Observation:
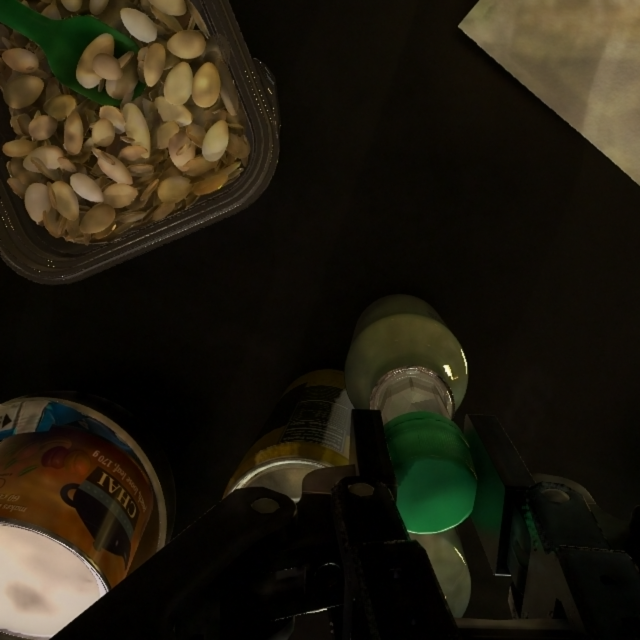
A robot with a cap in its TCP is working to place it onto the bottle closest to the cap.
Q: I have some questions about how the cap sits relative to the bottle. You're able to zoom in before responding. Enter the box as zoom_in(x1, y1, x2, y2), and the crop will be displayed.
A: zoom_in(330, 360, 510, 540)
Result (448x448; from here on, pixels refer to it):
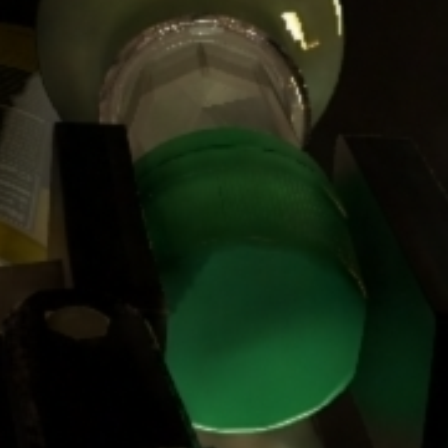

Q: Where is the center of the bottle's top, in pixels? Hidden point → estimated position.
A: x=210, y=154

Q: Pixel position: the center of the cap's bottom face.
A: x=220, y=224

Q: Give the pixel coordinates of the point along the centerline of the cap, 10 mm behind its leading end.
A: x=232, y=285

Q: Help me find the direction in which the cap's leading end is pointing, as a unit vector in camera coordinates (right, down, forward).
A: [0.01, -0.44, 0.90]

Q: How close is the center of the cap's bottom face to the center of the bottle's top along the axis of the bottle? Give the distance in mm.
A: 18.9 mm

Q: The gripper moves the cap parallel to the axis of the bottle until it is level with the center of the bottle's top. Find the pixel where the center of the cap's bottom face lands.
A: x=211, y=173

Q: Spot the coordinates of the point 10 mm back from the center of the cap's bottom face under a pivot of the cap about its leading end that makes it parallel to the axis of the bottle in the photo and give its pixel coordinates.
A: x=225, y=256

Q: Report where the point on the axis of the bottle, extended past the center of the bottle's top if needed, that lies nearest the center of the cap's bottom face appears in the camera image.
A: x=219, y=203

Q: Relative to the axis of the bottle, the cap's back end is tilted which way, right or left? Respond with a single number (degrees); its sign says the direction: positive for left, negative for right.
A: -1

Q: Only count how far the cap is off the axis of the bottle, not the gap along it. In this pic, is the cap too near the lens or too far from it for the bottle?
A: Too far

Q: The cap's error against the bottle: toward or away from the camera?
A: Away

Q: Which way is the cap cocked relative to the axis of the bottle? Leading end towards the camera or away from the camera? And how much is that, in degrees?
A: Towards, 19 degrees

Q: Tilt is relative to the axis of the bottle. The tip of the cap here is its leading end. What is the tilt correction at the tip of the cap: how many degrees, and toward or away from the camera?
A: 19° away from the camera

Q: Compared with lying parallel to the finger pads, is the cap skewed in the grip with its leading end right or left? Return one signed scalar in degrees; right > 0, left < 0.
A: 0
